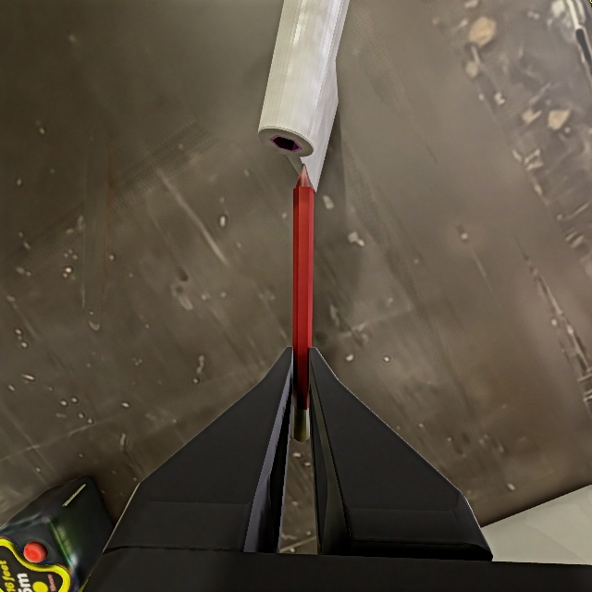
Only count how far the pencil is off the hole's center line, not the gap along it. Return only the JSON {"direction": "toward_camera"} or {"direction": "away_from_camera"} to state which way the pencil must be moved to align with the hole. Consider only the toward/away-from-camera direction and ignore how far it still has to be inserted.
{"direction": "toward_camera"}
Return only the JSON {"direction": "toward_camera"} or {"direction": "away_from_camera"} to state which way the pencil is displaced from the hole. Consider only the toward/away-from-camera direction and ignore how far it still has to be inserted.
{"direction": "away_from_camera"}
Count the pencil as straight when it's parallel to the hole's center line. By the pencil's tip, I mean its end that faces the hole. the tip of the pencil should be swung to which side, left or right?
right
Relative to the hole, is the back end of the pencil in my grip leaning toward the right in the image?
Yes
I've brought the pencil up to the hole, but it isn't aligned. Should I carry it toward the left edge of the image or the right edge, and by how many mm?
The left edge, 8.3 mm
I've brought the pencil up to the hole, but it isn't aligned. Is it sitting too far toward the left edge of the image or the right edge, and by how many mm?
The right edge, 8.3 mm
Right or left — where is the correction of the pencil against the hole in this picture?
Left
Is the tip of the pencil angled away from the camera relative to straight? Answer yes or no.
yes
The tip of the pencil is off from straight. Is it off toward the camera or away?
away
